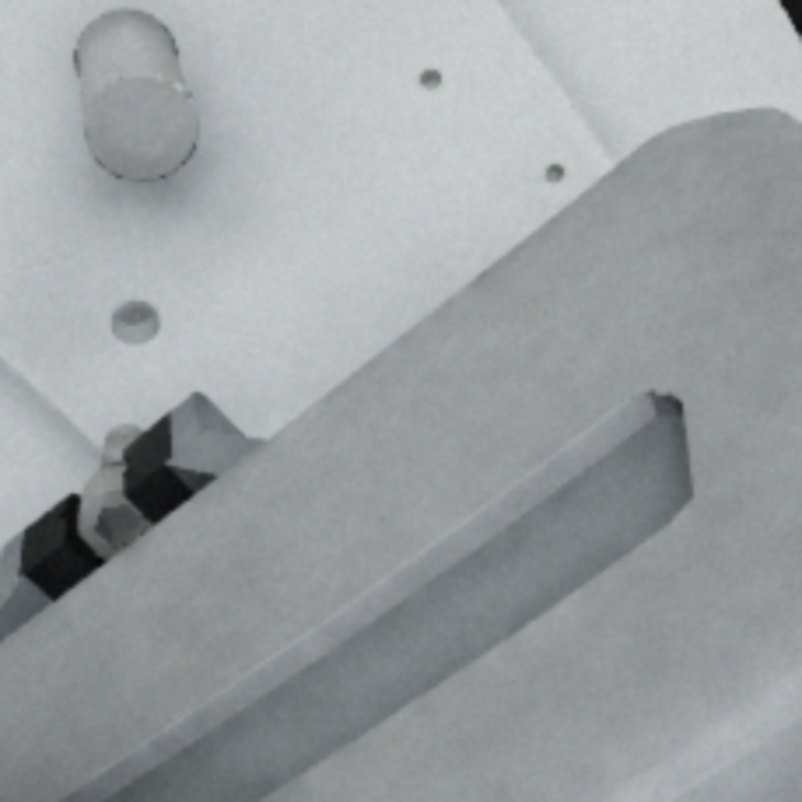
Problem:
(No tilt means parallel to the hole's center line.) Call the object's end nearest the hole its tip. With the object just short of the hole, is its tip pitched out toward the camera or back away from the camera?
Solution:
Back away from the camera

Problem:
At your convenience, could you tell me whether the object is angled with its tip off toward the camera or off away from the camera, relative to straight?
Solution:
Away

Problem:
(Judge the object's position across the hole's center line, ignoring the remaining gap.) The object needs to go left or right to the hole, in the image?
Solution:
Right

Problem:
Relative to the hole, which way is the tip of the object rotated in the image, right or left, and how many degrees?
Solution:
Right, 4 degrees

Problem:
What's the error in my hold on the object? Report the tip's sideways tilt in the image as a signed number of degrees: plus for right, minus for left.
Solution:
4°

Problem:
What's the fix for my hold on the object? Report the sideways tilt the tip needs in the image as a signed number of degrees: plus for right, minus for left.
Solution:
-4°

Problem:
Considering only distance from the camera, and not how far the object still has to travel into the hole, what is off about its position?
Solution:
It is too far from the camera

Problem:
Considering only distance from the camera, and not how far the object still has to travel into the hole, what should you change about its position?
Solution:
Move it closer to the camera
